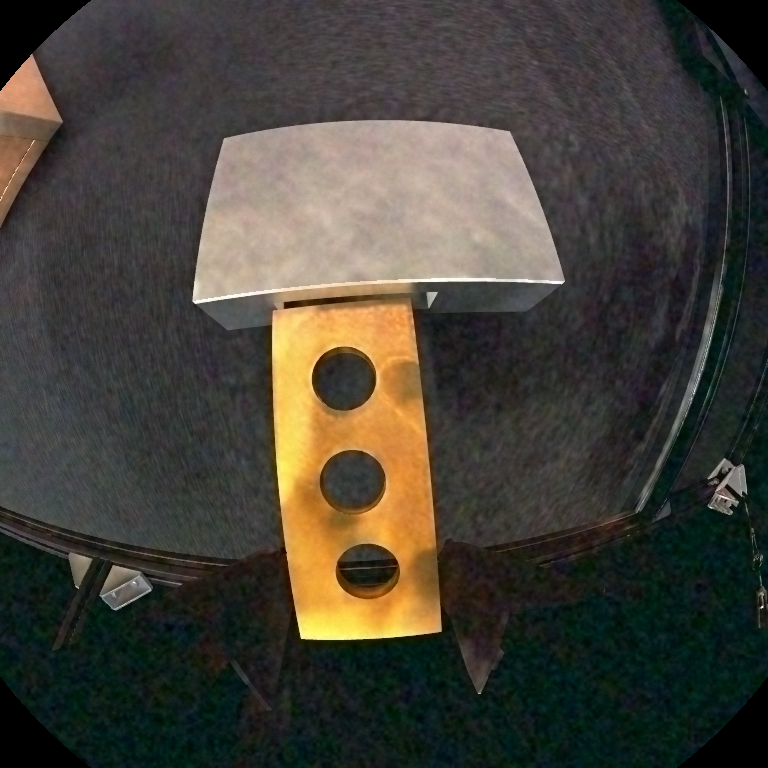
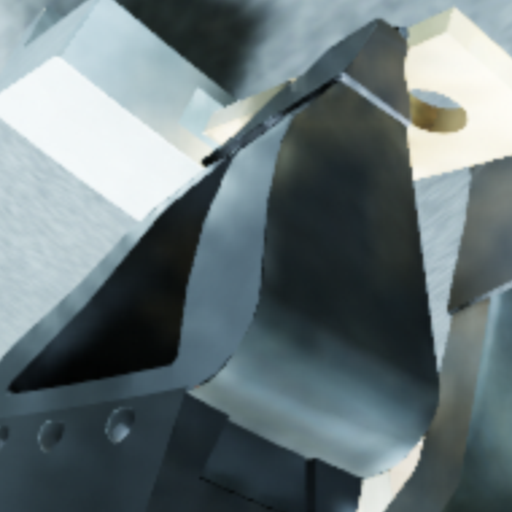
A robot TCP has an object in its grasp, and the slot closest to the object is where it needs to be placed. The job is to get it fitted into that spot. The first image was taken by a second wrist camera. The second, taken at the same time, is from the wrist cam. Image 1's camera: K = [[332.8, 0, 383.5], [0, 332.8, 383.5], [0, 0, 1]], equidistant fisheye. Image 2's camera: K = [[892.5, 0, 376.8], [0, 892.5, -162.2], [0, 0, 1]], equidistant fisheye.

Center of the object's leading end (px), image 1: (341, 306)
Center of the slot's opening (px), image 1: (356, 304)
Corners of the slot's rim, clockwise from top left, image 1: (273, 303), (438, 291), (429, 308), (283, 318)
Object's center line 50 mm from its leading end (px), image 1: (360, 549)
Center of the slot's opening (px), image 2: (248, 150)
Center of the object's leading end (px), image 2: (259, 159)
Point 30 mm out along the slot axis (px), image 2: (335, 122)
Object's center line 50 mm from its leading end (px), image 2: (422, 108)
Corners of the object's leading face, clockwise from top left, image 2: (212, 111), (312, 184), (304, 204), (202, 132)
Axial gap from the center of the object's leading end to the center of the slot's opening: 0.3 mm
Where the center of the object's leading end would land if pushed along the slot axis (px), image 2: (258, 160)
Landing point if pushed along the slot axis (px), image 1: (341, 305)

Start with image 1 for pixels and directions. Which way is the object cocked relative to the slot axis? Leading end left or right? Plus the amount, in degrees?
0 degrees

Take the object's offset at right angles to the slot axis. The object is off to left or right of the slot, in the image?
Left

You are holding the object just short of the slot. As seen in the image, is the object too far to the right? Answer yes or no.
No

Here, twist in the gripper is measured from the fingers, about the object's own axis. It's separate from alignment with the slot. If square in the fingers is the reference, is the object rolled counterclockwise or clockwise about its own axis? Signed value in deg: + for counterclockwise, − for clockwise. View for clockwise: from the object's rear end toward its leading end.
1

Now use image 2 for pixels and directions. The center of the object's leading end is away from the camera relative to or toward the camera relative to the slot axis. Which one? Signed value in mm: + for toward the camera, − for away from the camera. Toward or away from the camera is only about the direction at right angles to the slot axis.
-1.7

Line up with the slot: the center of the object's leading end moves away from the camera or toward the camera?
Toward
